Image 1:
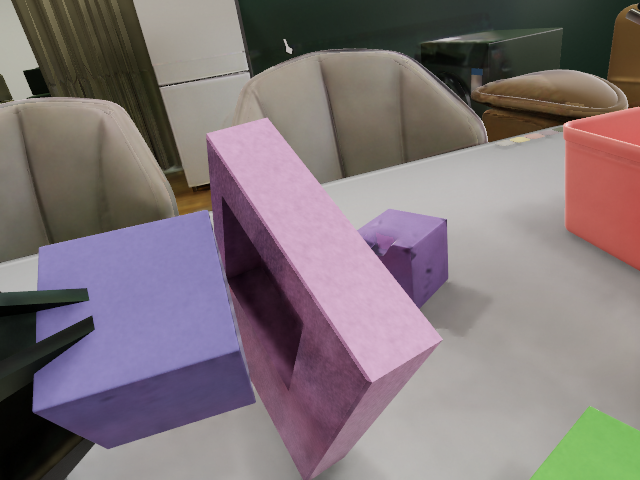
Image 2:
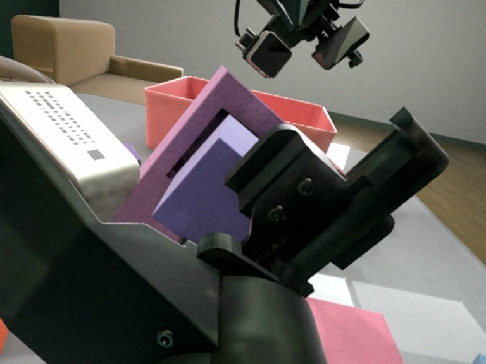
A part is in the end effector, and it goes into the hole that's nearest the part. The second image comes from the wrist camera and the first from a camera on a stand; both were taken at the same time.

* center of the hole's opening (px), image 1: (256, 297)
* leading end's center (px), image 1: (233, 309)
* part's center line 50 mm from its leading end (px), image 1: (101, 344)
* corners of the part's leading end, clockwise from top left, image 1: (207, 206), (228, 282), (256, 402), (240, 352)
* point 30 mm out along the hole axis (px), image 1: (187, 328)
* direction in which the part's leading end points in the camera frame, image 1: [0.95, -0.23, 0.20]
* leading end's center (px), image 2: (234, 172)
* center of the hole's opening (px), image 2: (228, 167)
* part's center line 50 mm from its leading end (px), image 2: (227, 204)
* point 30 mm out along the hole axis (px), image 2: (235, 185)
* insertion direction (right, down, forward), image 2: [-0.19, -0.44, 0.88]
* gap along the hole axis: 11.5 mm
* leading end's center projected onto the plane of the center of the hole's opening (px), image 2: (232, 166)
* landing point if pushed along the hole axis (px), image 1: (258, 297)
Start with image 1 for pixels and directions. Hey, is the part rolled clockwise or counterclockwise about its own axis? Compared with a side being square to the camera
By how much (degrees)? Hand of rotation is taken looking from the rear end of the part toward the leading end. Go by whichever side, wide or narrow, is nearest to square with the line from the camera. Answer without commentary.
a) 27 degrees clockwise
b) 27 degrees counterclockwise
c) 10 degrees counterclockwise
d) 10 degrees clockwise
b
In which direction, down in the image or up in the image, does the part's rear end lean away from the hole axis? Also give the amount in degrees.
up, 9 degrees
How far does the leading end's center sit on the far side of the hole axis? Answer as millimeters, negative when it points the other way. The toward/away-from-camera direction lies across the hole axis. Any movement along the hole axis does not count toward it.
-2.8
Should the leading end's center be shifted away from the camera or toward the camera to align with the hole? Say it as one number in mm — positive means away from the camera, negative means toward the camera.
2.8
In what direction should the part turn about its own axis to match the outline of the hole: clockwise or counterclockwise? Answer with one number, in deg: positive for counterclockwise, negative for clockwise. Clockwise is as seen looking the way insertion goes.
0
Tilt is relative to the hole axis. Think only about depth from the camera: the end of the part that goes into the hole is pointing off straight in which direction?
Toward the camera
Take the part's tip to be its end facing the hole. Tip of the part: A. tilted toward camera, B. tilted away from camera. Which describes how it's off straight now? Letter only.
A
